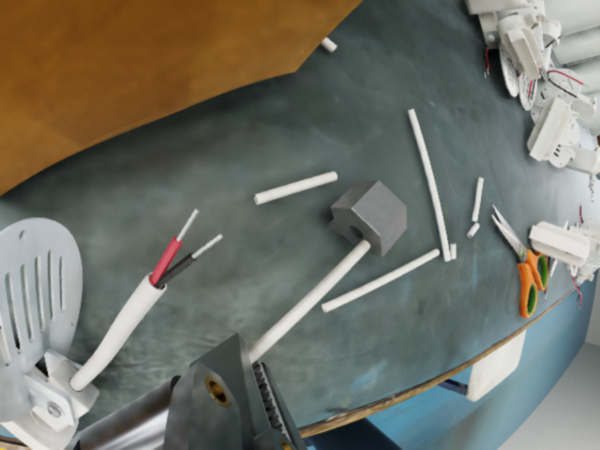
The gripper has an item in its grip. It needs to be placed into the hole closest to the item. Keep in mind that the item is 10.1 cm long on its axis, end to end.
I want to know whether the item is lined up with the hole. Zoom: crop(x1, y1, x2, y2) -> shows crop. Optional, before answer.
crop(310, 190, 410, 290)
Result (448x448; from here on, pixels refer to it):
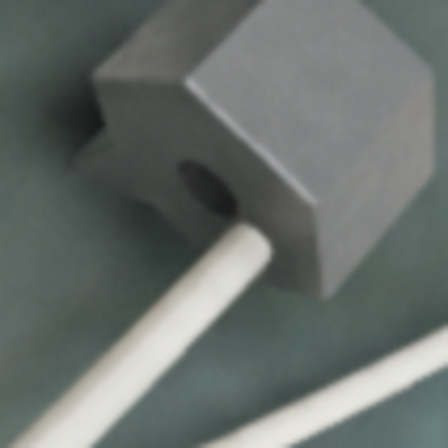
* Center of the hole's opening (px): (207, 189)
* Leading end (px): (250, 243)
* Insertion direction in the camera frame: [0.70, -0.66, 0.28]
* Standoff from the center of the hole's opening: 1.4 mm
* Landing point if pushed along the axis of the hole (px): (259, 234)
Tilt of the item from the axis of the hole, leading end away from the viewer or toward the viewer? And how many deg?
Away, 11°
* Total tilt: 12°
